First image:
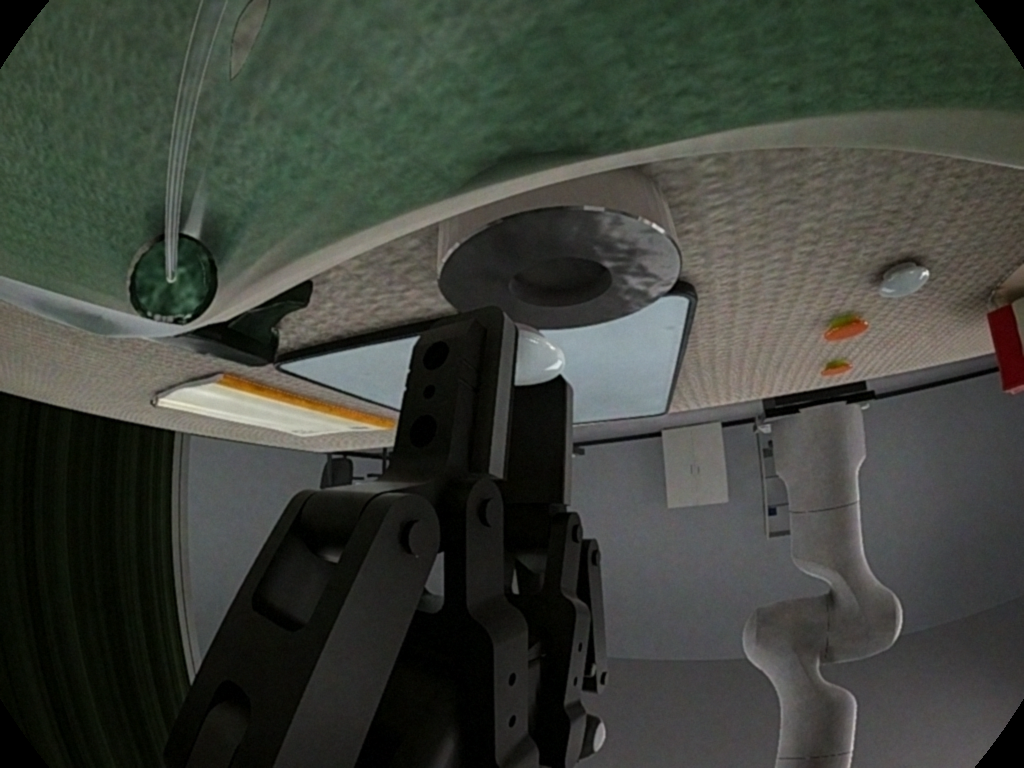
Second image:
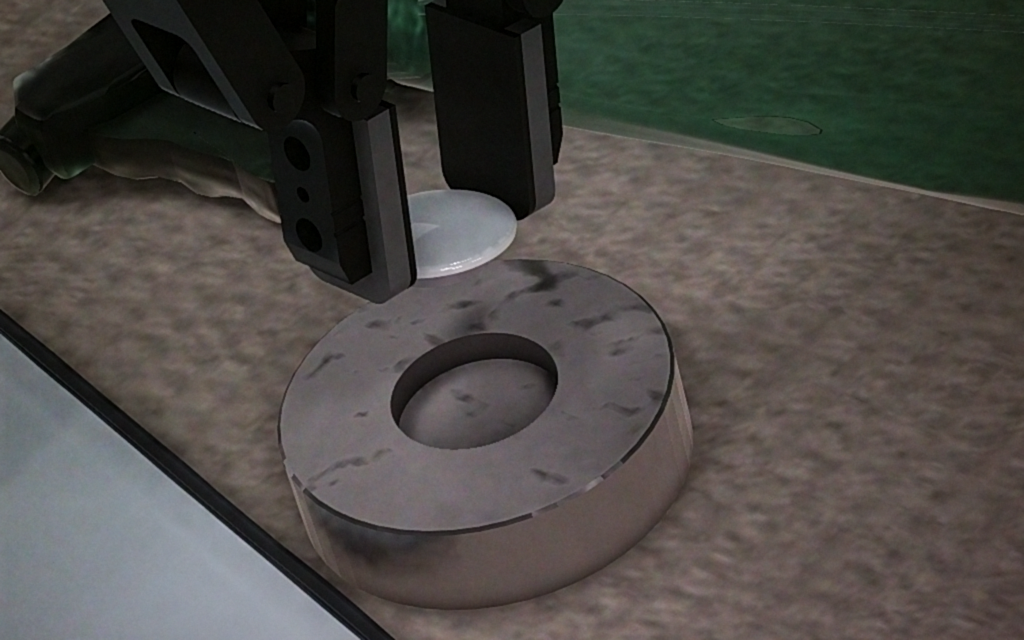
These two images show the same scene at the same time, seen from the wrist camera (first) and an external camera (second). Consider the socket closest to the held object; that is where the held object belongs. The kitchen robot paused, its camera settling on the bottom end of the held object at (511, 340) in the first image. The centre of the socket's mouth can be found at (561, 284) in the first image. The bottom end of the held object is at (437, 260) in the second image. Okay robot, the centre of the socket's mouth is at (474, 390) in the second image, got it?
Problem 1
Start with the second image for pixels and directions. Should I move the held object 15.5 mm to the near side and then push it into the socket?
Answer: No. Tilt the held object's tail end 6.6 degrees left and 10.0 degrees to the near side, pivoting on its leading end. Then make that move, and push it straight in.
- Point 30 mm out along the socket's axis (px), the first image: (569, 383)
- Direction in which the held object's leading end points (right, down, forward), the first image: [0.12, -0.91, 0.39]
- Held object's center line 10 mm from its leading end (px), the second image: (430, 211)
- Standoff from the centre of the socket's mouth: 18.0 mm
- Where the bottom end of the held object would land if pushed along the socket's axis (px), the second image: (459, 336)
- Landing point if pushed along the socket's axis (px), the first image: (508, 282)
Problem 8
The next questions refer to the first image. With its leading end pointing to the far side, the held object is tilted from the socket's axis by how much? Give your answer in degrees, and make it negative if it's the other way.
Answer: +8.8
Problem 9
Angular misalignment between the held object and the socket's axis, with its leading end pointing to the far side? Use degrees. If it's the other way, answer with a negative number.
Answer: +8.8
